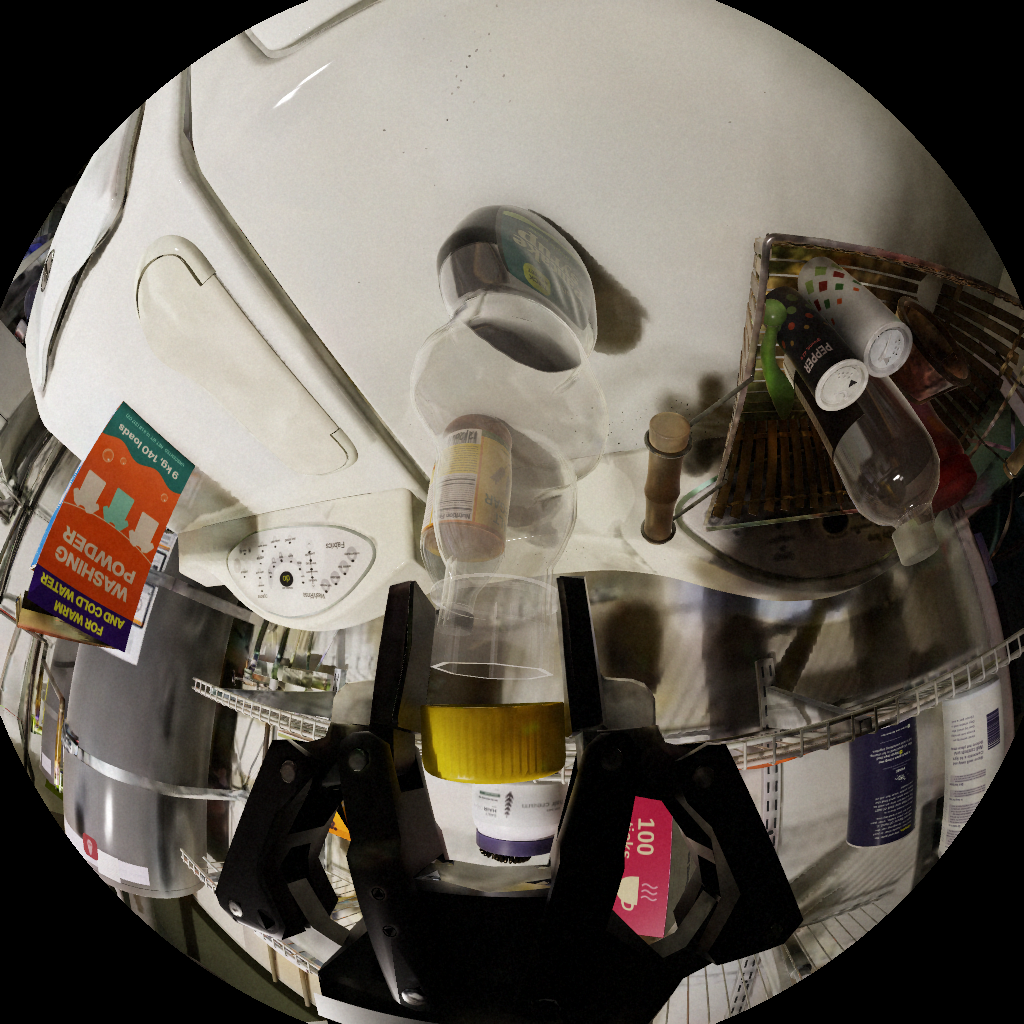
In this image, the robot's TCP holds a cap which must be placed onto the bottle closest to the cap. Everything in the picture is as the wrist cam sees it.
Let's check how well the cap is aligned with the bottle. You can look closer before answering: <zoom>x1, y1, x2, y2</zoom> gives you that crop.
<zoom>410, 590, 640, 820</zoom>
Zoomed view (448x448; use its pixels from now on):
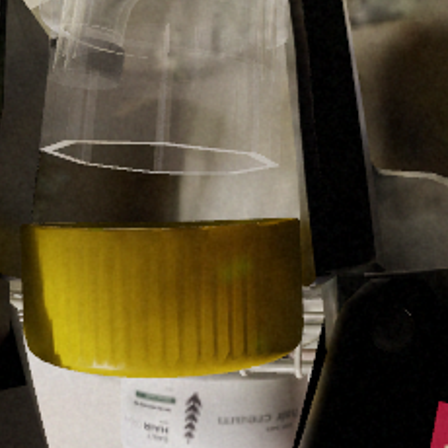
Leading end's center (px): [160, 224]
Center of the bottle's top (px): [159, 160]
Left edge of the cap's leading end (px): [22, 223]
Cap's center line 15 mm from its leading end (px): [164, 338]
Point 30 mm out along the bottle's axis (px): [144, 399]
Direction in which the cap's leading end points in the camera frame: [-0.04, -0.88, 0.46]
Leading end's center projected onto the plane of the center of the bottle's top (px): [163, 165]
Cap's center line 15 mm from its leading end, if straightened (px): [153, 338]
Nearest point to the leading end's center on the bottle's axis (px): [155, 222]
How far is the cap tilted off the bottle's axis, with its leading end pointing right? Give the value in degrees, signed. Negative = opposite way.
-5
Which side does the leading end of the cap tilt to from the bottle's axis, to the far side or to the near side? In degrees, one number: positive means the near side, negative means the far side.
3
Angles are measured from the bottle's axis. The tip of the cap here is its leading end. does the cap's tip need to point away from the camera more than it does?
yes
